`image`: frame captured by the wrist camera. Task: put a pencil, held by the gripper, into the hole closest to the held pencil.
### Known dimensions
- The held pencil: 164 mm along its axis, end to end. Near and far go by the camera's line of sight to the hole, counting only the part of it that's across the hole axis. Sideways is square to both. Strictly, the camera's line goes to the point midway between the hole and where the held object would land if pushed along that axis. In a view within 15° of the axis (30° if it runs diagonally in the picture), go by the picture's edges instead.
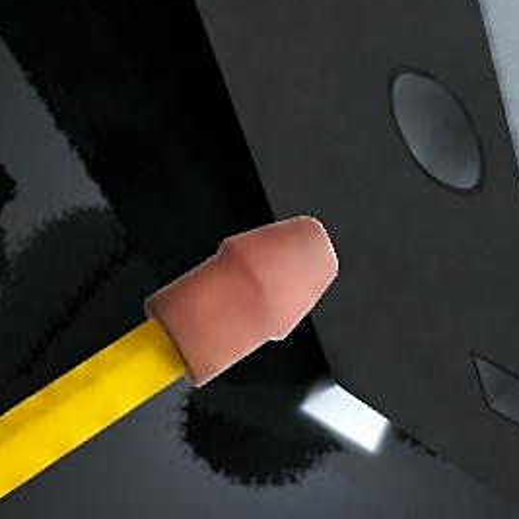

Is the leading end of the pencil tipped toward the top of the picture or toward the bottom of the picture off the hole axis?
Down

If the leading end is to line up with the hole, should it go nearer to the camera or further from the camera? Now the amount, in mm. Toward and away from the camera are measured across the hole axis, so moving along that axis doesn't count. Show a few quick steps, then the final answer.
Leading end at (325, 241), hole at (435, 131)
Gap along the axis ≈ 20.0 mm
Pushed straight in, it lands at (439, 156)
Its miss has a component of 11.5 px further from the camera
Scale that way ≈ 3.97 px/mm
Offset = 11.5 / 3.97 = 2.9 mm
Answer: Nearer, 2.9 mm

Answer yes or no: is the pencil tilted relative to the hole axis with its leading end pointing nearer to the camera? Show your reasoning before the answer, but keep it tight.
If it were straight, the pencil would be seen about 67° from end-on
It's seen about 75° from end-on
Its back end leans 75 - 67 = 8° further from the camera, so its leading end points nearer to the camera
Answer: Yes
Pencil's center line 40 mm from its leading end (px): (32, 435)
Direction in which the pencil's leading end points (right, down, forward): [0.82, -0.48, 0.32]
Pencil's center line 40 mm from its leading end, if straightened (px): (45, 452)
